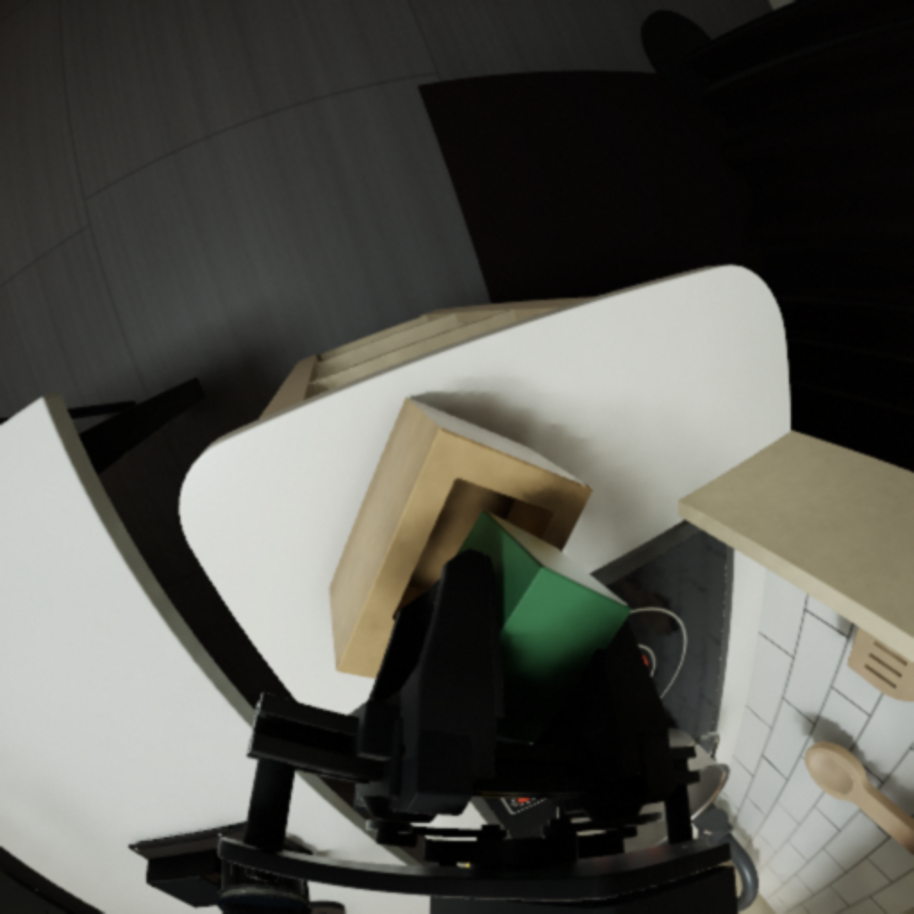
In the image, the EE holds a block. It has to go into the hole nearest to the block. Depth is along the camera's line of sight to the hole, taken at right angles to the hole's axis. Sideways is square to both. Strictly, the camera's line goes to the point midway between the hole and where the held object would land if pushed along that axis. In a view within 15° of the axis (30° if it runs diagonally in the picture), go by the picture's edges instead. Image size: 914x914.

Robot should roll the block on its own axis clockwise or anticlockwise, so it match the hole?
anticlockwise
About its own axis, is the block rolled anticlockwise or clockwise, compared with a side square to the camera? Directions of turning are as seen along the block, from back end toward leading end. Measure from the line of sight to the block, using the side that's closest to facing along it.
Anticlockwise
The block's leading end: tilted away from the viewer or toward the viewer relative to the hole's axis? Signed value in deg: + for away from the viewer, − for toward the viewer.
7
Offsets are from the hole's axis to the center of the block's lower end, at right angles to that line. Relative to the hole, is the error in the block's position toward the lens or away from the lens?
Away from the lens
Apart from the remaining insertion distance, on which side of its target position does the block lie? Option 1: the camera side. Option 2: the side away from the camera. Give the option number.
2
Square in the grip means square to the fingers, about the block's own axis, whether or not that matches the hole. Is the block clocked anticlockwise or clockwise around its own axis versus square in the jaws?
Clockwise
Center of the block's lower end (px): (485, 589)
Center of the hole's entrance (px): (473, 567)
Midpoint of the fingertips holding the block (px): (512, 609)
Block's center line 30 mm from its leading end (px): (525, 648)
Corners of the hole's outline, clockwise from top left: (456, 477), (554, 512), (487, 639), (391, 619)
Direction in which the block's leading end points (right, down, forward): [-0.24, -0.17, 0.96]
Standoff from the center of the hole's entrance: 4.8 mm
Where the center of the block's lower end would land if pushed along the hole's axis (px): (479, 580)
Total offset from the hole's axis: 4.9 mm
